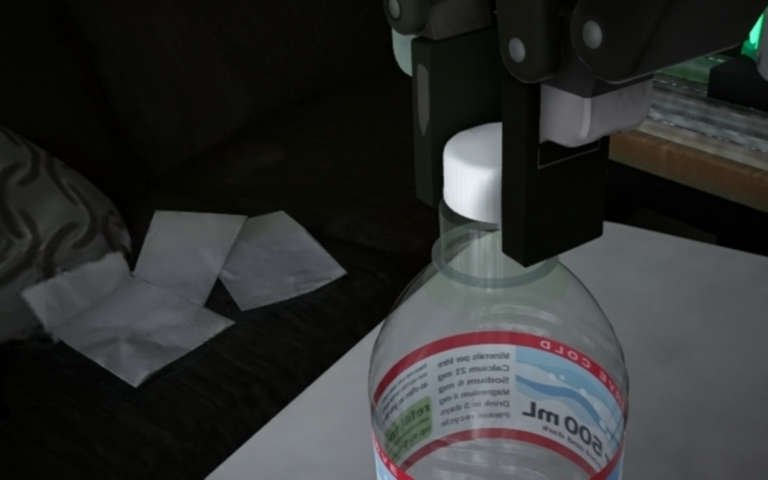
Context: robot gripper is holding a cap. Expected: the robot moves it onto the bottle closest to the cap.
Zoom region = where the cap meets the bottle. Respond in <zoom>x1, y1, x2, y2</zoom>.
<zoom>370, 50, 650, 330</zoom>
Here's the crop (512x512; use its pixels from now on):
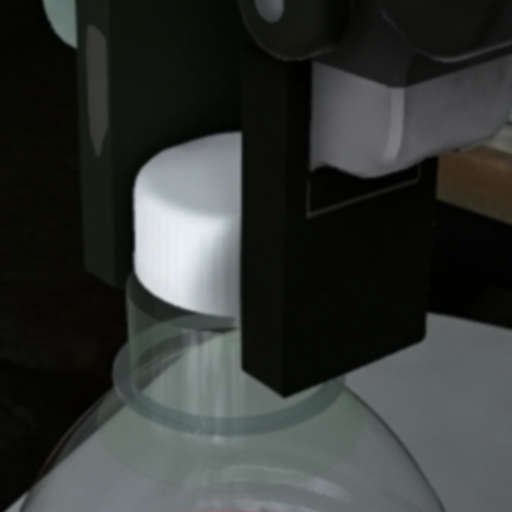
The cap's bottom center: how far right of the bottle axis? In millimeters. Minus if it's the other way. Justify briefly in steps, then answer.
Bottom at [250, 260], bottle at [228, 363]
Gap along the axis ≈ 12.9 mm
Pushed straight on, it lands at [250, 355]
Its miss has a component of 22.8 px right
Scale that way ≈ 8.3 px/mm
Offset = 22.8 / 8.3 = 2.7 mm
=> 2.7
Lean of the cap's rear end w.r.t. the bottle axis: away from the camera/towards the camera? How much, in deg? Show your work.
If it were straight, the cap would be seen about 63° from end-on
It's seen about 63° from end-on
Its rear end leans 63 - 63 = 0°
=> 0°
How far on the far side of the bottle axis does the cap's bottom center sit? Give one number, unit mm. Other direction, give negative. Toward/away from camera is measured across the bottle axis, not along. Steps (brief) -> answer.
Bottom at [250, 260], bottle at [228, 363]
Gap along the axis ≈ 12.9 mm
Pushed straight on, it lands at [250, 355]
Its miss has a component of 8.2 px away from the camera
Scale that way ≈ 4.17 px/mm
Offset = 8.2 / 4.17 = 2.0 mm
=> 2.0
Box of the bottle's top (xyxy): [114, 308, 345, 426]
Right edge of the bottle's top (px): [346, 362]
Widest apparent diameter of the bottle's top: 231 px
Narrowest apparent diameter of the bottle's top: 117 px
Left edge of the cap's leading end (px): [134, 262]
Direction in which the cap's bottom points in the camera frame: [0.07, 0.86, 0.50]
